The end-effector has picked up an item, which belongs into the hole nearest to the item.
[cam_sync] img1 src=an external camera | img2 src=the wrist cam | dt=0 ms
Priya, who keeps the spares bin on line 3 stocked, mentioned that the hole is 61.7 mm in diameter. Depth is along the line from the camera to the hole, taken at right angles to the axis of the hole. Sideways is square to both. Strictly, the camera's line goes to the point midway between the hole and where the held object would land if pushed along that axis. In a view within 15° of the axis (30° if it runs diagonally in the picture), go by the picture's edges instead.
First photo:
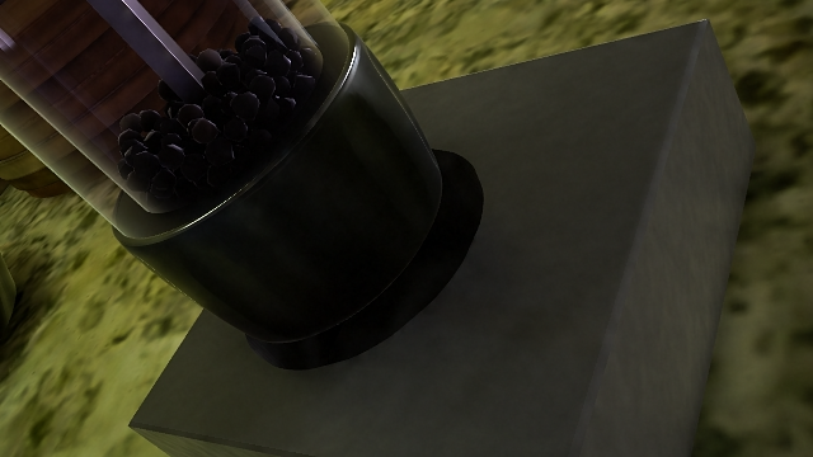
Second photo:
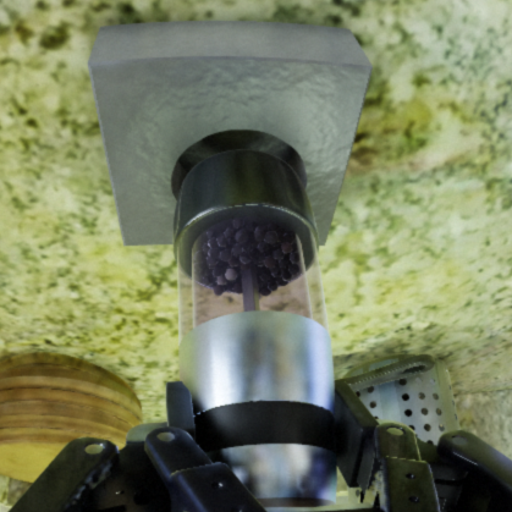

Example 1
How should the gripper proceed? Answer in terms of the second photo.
Swing the item's tail end 2 deg toward the camera, pivoting on its leading end. Shift the item 3 mm toward the camera. Then guide it straight in.
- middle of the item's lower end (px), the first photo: (339, 242)
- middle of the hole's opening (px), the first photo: (357, 249)
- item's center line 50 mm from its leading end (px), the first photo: (176, 69)
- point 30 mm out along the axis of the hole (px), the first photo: (272, 151)
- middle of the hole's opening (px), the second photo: (239, 183)
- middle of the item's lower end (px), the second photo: (240, 192)
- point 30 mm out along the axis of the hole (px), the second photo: (244, 231)
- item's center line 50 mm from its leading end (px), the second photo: (249, 281)
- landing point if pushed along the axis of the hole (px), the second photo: (240, 188)
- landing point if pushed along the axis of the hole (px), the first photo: (347, 251)
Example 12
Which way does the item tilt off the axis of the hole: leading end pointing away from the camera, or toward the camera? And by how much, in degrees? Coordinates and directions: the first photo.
toward, 1 deg
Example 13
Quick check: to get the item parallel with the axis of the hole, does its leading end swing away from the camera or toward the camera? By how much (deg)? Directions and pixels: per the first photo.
away, 1 deg
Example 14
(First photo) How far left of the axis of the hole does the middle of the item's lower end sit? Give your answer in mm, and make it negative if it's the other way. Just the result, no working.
2
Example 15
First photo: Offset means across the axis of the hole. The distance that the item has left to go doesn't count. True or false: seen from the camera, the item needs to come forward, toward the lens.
True
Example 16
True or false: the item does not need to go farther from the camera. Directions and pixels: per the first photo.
True
